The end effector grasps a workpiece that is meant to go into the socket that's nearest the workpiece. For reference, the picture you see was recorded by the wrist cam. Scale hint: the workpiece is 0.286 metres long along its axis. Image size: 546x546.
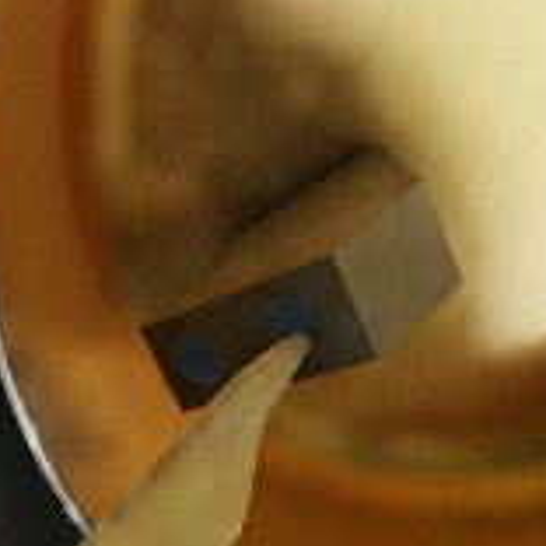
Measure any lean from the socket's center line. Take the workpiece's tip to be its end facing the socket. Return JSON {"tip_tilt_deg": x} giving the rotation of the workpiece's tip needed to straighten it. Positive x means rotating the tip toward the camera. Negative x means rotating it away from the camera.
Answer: {"tip_tilt_deg": -3}
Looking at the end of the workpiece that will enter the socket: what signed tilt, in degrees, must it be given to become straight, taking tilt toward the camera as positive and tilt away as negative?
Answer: -3°
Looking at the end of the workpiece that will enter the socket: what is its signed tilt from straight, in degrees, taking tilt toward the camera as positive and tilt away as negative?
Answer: 3°
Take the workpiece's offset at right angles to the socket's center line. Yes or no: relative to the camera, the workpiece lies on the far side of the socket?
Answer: No
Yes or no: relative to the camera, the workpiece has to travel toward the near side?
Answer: No
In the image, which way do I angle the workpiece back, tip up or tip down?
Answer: Tip down
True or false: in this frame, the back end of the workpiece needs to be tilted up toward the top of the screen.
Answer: True
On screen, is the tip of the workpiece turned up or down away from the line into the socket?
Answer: up
